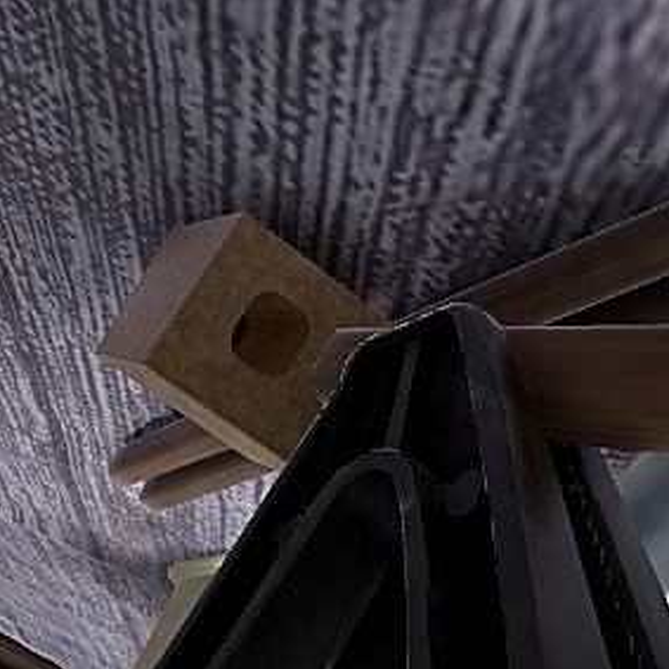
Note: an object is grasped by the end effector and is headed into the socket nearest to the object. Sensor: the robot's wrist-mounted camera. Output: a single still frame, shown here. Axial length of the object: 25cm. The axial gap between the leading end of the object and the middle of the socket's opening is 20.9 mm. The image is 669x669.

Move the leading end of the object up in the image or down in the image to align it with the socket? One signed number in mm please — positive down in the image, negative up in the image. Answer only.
-3

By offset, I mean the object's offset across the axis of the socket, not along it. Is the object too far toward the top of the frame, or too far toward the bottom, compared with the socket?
Too far toward the bottom

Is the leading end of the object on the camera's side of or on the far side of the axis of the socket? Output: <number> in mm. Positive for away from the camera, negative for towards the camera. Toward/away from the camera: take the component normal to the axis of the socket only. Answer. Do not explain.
0

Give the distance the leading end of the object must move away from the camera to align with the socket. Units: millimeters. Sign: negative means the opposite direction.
0

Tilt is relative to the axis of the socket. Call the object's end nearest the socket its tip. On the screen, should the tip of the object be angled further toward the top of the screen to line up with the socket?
Yes

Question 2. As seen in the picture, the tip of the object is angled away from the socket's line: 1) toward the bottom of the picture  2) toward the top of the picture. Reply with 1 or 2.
1

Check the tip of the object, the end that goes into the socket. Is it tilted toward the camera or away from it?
Toward the camera

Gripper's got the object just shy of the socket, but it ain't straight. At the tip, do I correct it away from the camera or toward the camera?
Away

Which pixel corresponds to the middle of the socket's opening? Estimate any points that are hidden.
(271, 334)

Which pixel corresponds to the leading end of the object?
(341, 373)

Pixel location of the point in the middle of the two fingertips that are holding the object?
(467, 362)

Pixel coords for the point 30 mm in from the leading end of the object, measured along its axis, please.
(588, 385)

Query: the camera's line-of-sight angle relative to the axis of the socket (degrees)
21 degrees

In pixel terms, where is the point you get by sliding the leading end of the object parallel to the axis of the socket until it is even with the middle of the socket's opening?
(264, 361)

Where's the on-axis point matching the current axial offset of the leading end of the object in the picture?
(348, 340)

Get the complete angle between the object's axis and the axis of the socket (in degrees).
12 degrees
